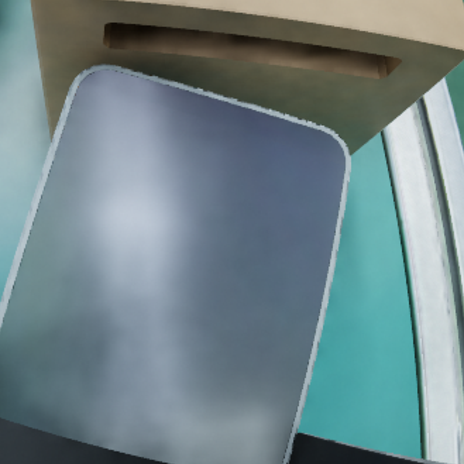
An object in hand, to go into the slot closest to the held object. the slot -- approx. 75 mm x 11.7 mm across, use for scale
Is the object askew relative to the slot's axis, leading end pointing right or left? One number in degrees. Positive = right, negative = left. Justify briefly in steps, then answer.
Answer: Leading end at (219, 101)
50 mm back along its center line: (171, 295)
If it were straight, that would be at (217, 301)
The difference has a component of 46.1 px left
At about 4.37 px/mm, that's 46.1 / 4.37 = 10.5 mm
Its rear end leans asin(10.5 / 50) = 12° that way, so its leading end points right
Answer: 12

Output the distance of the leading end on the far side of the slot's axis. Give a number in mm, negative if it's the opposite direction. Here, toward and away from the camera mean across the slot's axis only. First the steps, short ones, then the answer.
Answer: Leading end at (219, 101), slot at (258, 50)
Gap along the axis ≈ 8.3 mm
Pushed straight in, it lands at (218, 72)
Its miss has a component of 20.7 px away from the camera
Scale that way ≈ 1.99 px/mm
Offset = 20.7 / 1.99 = 10.4 mm
Answer: 10.4

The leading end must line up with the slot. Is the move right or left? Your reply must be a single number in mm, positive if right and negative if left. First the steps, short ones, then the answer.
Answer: Leading end at (219, 101), slot at (258, 50)
Gap along the axis ≈ 8.3 mm
Pushed straight in, it lands at (218, 72)
Its miss has a component of 41.0 px left
Scale that way ≈ 3.97 px/mm
Offset = 41.0 / 3.97 = 10.3 mm
Answer: 10.3

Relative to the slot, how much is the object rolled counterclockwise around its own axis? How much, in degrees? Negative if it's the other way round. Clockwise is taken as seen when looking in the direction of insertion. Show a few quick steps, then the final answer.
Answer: Across its leading end, its midline runs from (96, 67) to (335, 136)
Matched to the slot, that would run from (96, 66) to (335, 136)
So it's rolled about 0°
Answer: 0
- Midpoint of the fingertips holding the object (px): (135, 424)
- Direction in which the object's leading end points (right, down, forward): [0.26, -0.92, 0.28]
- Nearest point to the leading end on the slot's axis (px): (260, 80)
